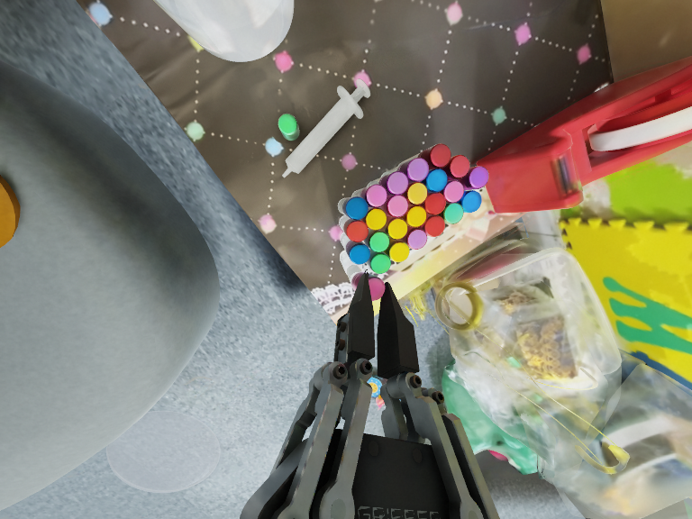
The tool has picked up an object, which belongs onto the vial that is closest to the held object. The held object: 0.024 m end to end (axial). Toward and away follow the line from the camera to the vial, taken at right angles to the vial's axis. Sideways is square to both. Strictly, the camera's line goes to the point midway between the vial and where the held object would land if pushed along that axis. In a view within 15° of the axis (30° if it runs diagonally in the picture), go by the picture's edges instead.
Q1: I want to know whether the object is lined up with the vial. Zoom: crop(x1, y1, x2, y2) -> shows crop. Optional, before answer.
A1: crop(330, 230, 430, 330)
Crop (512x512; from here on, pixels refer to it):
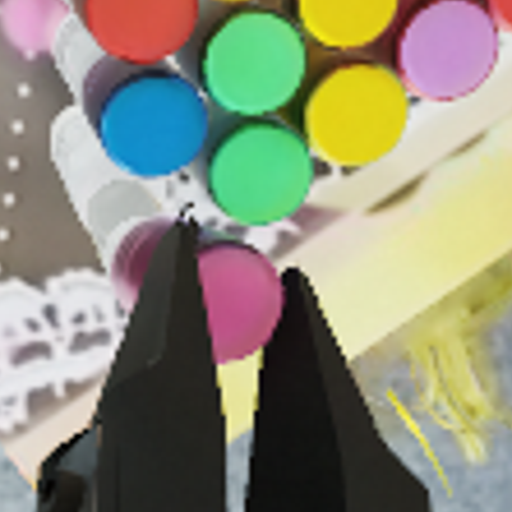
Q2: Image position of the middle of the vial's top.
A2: x=143, y=254
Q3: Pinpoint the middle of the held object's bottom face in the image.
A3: x=163, y=268
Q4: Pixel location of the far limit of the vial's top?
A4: x=161, y=288
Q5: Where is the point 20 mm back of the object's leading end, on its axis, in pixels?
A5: x=217, y=298
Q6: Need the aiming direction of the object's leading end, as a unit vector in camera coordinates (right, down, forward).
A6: [-0.30, -0.11, 0.95]
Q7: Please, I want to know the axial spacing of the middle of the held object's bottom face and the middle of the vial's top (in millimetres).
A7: 5 mm
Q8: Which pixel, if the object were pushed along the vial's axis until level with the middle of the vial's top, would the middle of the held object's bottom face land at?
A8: x=157, y=257
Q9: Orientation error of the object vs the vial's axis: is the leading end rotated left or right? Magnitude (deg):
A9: left, 13°
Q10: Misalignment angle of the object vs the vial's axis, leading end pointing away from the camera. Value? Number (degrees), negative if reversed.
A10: 2
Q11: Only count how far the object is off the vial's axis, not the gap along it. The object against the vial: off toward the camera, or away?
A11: away
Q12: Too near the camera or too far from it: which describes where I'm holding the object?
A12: Too far from it.
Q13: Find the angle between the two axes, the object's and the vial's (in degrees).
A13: 13°
